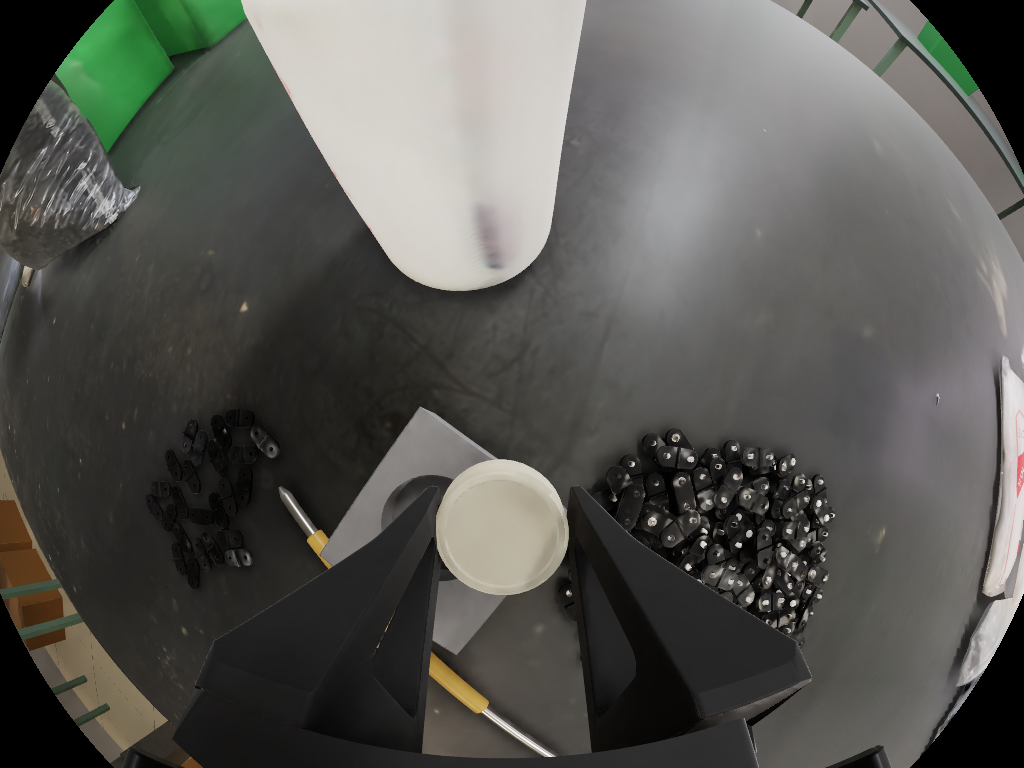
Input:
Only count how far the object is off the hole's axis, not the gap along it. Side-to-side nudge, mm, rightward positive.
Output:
-27 mm

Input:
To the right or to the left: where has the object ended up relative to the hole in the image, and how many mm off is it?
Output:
To the right, 27 mm

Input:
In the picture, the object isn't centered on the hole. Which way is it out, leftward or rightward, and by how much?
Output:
Rightward, 27 mm

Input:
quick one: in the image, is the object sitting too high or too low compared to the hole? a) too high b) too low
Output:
a

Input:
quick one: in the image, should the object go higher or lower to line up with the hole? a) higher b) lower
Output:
b

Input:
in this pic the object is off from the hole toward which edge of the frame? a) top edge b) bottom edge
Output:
a
